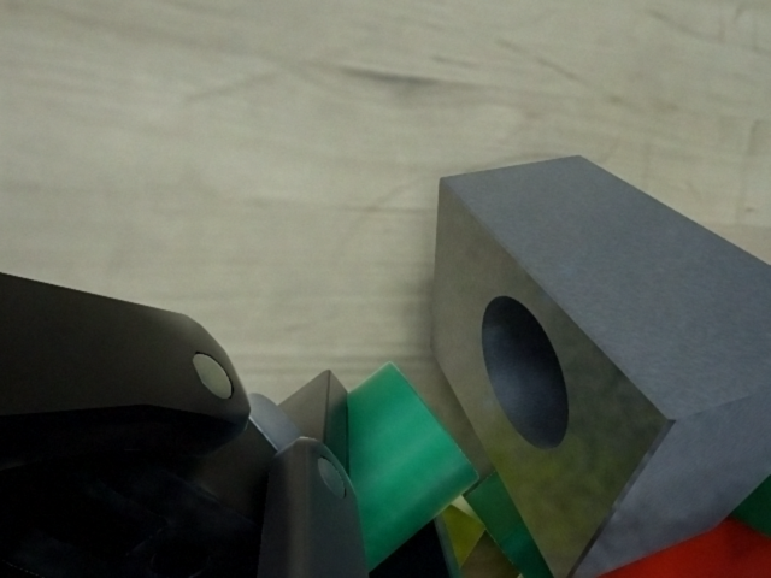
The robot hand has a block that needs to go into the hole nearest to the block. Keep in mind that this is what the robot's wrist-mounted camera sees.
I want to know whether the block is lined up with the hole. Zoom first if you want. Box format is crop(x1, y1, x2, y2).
crop(220, 150, 620, 550)
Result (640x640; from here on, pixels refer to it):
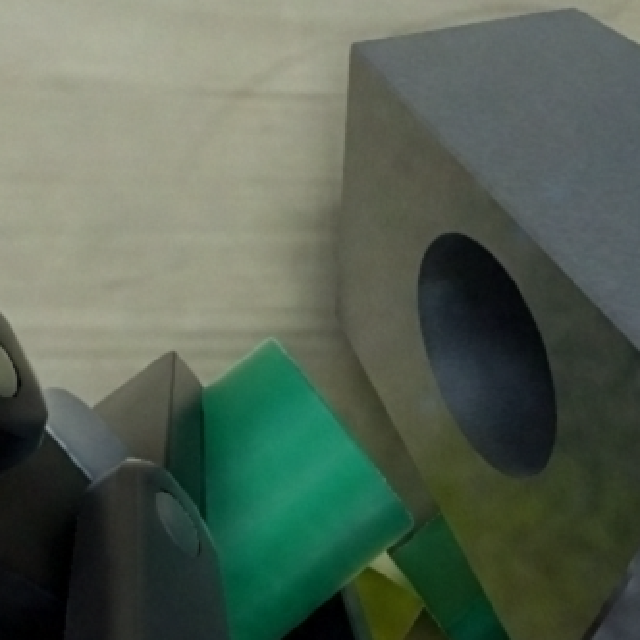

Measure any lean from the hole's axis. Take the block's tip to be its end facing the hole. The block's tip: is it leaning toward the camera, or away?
toward

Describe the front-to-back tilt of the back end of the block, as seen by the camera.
Leaning away from the camera

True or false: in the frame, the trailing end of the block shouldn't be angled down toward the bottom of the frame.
True

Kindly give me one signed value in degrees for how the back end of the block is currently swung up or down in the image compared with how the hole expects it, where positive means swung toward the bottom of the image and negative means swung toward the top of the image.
+22.2°

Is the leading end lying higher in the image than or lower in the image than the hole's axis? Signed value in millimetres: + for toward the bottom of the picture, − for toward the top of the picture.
4.2

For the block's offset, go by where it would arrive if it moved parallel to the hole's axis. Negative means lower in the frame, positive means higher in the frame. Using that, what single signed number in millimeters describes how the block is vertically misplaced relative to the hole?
-4.2 mm

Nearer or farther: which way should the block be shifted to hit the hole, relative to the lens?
Nearer
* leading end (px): [340, 426]
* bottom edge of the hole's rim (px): [521, 479]
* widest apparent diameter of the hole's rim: 258 px
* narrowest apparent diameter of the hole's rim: 114 px
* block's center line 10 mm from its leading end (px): [280, 474]
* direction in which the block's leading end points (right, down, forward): [0.79, -0.60, 0.11]
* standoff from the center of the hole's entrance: 18.1 mm
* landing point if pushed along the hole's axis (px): [462, 391]
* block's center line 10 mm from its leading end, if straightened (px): [268, 446]
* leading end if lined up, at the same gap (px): [346, 389]
